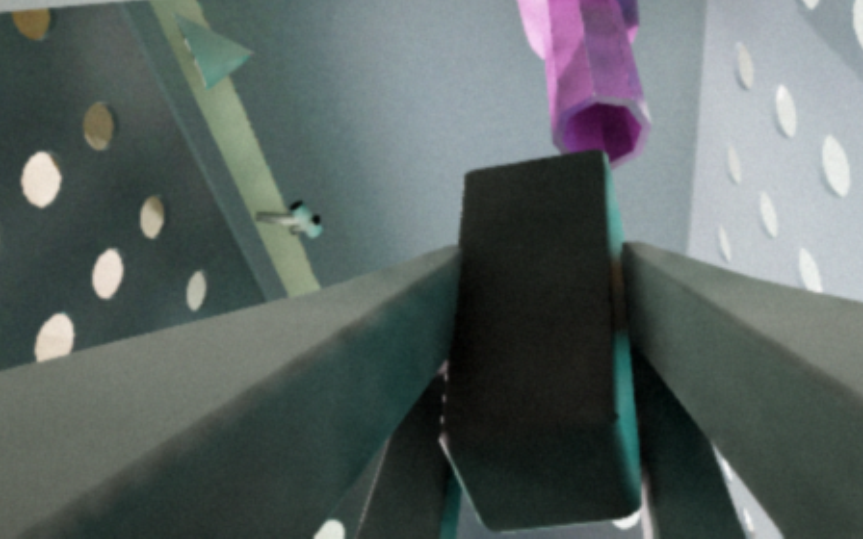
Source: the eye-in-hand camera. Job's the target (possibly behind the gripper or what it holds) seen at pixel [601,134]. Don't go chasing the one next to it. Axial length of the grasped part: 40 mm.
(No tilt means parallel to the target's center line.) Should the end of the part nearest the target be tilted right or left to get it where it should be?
left
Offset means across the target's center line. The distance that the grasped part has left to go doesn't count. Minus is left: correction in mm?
9.2 mm
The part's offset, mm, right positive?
-9.2 mm
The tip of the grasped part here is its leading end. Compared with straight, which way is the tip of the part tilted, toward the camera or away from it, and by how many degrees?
Away from the camera, 6°
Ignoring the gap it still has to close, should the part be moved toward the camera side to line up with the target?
Yes
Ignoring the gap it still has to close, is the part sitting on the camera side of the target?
No
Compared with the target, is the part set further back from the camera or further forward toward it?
Further back
